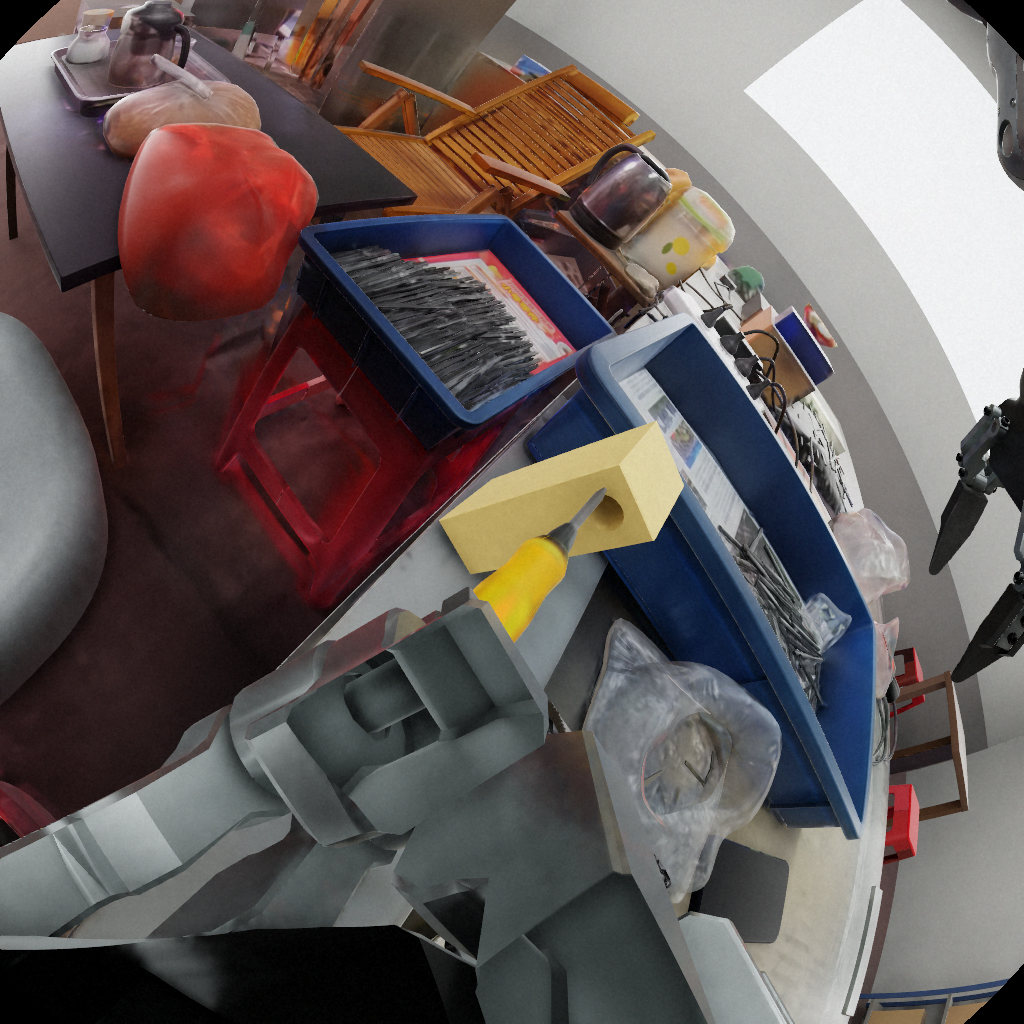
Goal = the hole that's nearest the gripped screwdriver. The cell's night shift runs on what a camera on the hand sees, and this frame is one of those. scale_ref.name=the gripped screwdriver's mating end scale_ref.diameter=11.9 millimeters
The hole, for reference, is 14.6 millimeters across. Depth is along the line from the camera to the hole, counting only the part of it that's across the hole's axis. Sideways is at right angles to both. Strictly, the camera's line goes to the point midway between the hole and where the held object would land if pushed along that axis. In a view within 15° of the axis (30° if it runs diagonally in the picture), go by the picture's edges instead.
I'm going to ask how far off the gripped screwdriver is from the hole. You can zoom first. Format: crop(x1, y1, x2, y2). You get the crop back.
crop(540, 390, 700, 550)
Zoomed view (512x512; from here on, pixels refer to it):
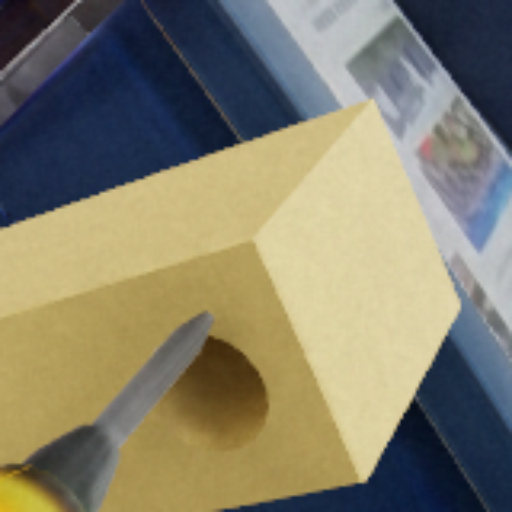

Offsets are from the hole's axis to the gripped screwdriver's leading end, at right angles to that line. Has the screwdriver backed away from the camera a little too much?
No

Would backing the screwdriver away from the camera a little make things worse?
No
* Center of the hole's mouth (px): [205, 393]
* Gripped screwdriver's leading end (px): [206, 317]
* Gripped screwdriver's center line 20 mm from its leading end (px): [124, 413]
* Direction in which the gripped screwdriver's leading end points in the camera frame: [0.53, -0.48, 0.70]
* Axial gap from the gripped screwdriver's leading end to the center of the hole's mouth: 3 mm
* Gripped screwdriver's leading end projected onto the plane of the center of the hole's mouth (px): [218, 303]
